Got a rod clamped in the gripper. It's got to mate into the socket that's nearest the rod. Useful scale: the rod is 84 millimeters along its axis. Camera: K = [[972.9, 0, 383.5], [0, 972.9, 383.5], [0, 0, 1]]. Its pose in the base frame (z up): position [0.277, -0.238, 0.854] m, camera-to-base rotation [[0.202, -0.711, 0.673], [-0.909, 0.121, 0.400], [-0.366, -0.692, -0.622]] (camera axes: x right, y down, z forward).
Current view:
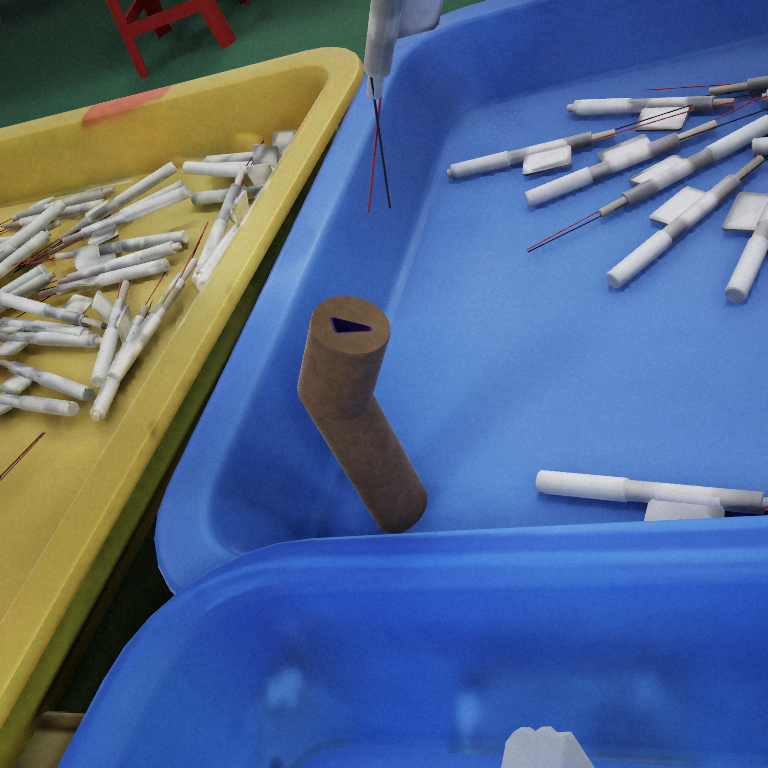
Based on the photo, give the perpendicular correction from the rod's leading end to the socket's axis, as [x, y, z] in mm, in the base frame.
[-2.9, -0.2, -0.1]
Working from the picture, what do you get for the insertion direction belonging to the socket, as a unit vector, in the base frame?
[0.00, 0.55, -0.83]
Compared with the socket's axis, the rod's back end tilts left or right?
Left
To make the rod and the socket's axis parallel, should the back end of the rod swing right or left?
Right
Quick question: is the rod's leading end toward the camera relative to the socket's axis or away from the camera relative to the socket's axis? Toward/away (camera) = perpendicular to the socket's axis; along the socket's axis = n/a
Away
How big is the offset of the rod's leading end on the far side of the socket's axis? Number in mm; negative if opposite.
3
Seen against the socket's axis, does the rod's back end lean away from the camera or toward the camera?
Toward
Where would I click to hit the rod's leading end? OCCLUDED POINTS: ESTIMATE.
[379, 210]
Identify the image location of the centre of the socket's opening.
[351, 324]
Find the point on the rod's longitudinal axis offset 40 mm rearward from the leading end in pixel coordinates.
[406, 30]
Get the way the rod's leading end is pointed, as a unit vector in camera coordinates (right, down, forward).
[-0.10, 0.50, 0.86]
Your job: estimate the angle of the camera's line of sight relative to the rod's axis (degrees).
40°
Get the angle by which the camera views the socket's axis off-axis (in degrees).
45°
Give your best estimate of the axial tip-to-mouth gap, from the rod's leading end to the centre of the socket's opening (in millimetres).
27 mm
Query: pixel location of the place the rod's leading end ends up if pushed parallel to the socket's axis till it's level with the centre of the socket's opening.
[353, 313]
